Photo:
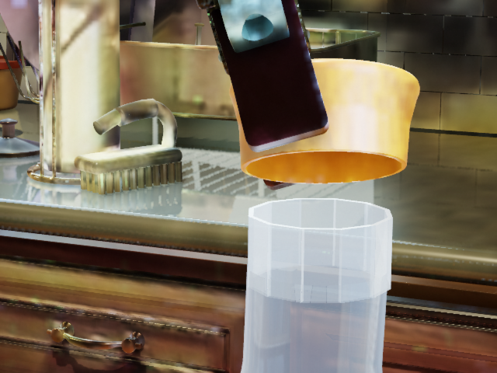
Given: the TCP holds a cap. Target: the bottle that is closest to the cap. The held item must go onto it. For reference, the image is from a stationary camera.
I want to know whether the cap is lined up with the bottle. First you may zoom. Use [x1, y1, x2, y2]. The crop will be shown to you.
[187, 63, 497, 373]
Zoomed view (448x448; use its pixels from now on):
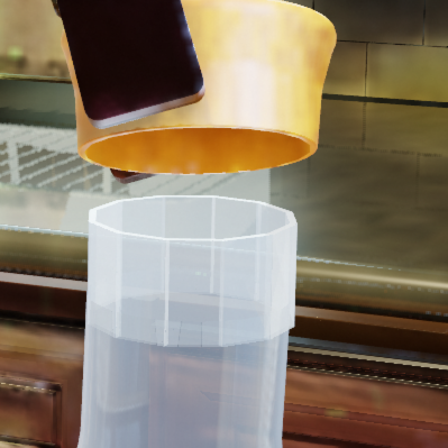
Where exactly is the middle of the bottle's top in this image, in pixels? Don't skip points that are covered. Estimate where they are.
(190, 216)
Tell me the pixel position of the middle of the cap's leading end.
(197, 152)
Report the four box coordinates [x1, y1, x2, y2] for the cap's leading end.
[77, 125, 317, 175]
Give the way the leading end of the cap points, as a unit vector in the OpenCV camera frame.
[0.01, 0.98, -0.19]
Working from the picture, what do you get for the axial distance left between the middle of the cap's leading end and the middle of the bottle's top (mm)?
14.2 mm
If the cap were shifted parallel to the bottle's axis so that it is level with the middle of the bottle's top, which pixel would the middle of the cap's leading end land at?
(196, 225)
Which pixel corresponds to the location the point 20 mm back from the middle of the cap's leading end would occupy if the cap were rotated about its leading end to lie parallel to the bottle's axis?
(199, 46)
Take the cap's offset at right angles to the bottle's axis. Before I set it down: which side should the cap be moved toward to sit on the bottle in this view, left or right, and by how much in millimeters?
Left, 1.2 millimeters
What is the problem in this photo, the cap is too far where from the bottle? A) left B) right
B
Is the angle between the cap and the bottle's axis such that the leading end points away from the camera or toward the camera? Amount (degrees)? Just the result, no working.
toward, 22°
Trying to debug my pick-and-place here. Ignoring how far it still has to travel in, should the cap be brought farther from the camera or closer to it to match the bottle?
Farther
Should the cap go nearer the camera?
No
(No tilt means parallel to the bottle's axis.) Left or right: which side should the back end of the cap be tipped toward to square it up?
Right
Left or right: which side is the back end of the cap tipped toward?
Left
